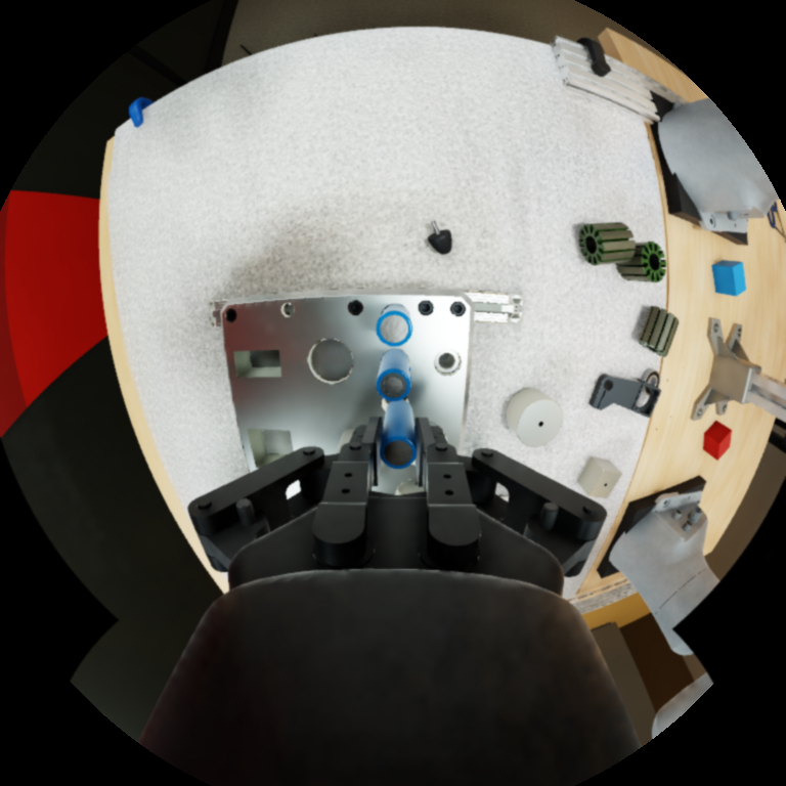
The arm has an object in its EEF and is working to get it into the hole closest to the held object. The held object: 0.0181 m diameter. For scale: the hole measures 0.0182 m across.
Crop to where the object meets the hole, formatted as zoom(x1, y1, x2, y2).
zoom(330, 360, 450, 480)
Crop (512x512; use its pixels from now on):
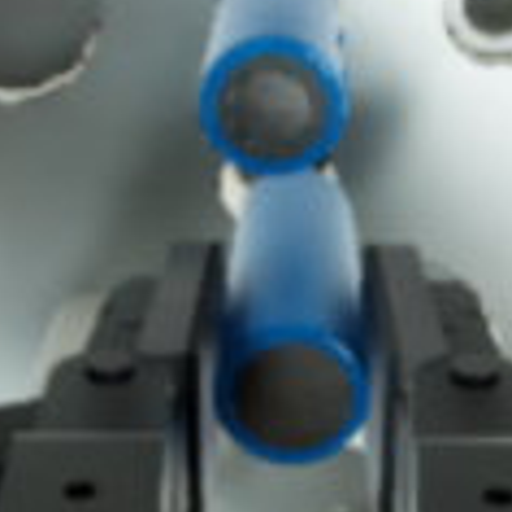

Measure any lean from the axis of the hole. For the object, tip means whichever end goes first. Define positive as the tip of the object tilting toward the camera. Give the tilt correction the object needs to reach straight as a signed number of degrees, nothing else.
5

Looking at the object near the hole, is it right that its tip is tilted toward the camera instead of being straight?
No

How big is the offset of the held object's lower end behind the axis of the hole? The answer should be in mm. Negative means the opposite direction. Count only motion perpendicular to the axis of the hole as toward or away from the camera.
+2.8

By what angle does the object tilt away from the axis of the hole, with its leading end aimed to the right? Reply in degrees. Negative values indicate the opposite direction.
+1

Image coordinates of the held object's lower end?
(295, 218)

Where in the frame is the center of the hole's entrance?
(277, 186)

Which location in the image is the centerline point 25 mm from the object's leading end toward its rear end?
(293, 275)

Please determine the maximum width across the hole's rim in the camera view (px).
112

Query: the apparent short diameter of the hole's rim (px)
103

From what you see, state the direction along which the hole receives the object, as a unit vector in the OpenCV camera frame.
[0.02, -0.34, 0.94]

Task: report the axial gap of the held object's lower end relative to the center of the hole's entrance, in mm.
6.8

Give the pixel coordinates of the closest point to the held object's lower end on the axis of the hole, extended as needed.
(277, 202)

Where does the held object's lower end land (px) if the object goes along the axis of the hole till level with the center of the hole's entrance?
(295, 202)

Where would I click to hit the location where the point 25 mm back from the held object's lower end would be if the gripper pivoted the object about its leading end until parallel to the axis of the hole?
(295, 289)
